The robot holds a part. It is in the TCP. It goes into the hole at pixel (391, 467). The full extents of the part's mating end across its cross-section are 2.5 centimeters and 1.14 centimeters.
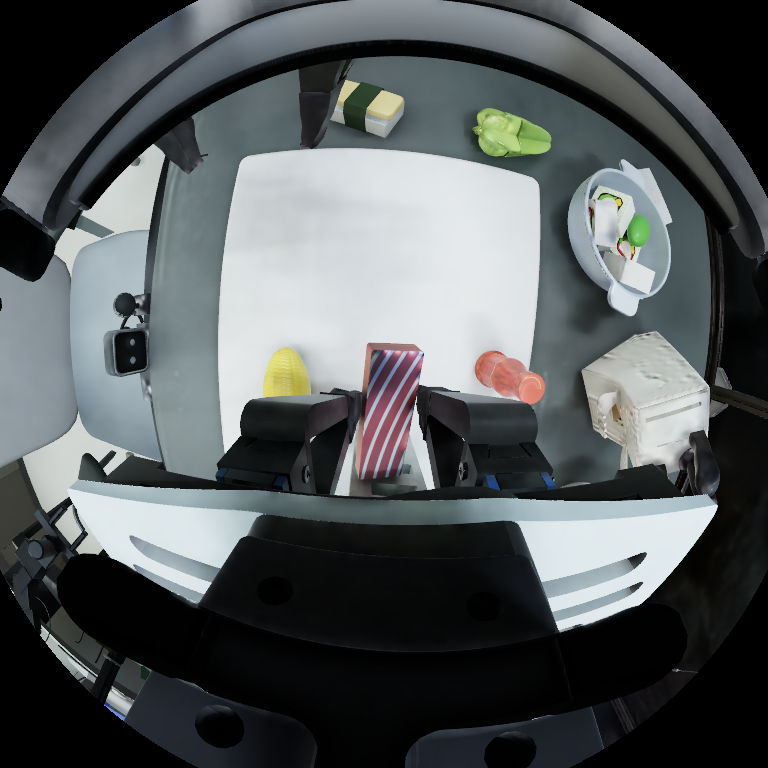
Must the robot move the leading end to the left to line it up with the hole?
no
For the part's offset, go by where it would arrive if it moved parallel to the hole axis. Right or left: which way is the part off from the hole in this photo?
It's off to the left.
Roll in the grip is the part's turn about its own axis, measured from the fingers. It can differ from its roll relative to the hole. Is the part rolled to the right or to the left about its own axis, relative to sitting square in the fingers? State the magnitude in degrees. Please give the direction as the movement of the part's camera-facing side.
right, 17°
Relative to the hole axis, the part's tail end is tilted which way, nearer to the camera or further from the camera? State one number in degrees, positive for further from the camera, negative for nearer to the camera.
-12
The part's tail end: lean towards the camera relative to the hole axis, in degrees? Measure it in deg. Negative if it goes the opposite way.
12
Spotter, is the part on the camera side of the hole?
Yes
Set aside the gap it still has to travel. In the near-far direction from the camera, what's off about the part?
It's too near the camera.
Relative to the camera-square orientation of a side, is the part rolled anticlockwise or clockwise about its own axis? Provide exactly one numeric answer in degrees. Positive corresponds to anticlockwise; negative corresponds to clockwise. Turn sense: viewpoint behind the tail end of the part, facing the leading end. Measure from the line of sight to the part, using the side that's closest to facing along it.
19
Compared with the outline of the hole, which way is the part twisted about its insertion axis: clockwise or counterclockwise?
It's twisted counterclockwise.
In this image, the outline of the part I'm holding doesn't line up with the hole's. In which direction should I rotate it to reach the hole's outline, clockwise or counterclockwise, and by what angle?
Clockwise, 14°.
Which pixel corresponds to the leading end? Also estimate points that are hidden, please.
(377,471)
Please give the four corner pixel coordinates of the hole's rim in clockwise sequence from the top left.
(371,461), (411,464), (413,474), (371,470)
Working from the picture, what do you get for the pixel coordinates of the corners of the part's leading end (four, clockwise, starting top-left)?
(354,466), (395,463), (400,476), (358,480)
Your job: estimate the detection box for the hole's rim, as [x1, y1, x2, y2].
[371, 461, 413, 474]
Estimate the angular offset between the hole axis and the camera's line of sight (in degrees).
61°
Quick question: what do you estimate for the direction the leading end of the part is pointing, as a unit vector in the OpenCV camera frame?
[-0.12, 0.90, 0.42]
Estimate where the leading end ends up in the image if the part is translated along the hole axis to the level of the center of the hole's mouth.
(377,475)
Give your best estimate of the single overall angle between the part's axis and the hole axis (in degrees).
12°
